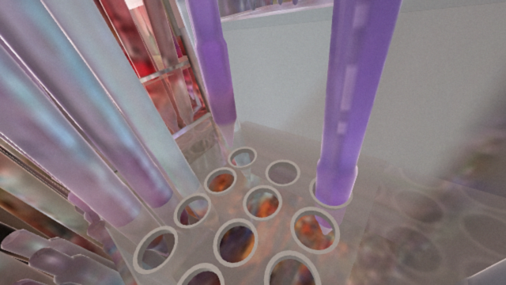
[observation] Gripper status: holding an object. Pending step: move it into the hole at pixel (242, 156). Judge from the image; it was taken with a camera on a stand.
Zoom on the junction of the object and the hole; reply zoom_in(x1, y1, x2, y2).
zoom_in(190, 80, 310, 200)
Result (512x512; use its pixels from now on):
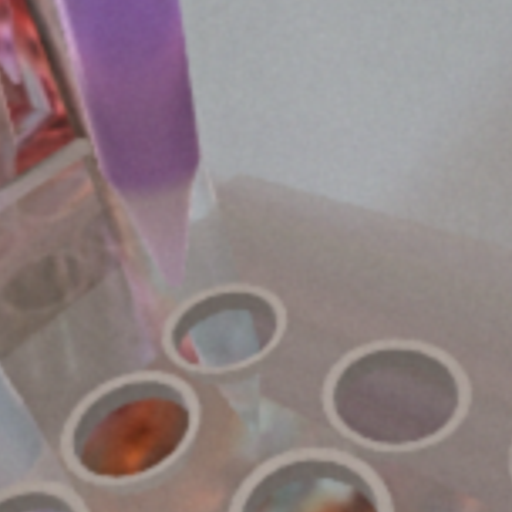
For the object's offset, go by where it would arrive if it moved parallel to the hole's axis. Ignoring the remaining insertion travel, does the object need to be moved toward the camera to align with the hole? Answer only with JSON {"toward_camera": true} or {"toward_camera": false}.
{"toward_camera": true}
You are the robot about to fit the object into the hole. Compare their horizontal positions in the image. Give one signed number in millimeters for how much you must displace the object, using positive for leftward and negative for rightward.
-3.9 mm
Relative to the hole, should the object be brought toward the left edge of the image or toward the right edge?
It should be brought toward the right edge.
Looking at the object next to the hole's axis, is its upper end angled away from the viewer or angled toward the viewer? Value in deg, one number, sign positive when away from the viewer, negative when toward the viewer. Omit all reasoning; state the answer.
4
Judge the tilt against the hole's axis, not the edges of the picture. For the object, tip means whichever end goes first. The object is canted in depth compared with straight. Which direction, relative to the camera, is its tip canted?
Toward the camera
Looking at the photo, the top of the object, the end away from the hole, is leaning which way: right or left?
right
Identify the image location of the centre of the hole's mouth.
[224, 325]
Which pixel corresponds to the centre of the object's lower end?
[176, 288]
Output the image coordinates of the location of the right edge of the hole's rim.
[275, 309]
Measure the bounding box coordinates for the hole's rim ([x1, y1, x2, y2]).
[172, 290, 276, 364]
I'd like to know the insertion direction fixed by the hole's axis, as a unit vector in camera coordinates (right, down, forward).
[0.17, 0.77, 0.62]
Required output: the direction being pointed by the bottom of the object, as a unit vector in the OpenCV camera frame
[0.10, 0.83, 0.55]
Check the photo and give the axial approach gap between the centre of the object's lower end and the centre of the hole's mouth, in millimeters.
0.9 mm
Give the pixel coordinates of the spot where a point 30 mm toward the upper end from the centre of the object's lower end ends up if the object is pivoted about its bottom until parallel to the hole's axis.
[95, 37]
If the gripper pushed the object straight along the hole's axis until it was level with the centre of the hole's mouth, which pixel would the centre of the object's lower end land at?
[178, 294]
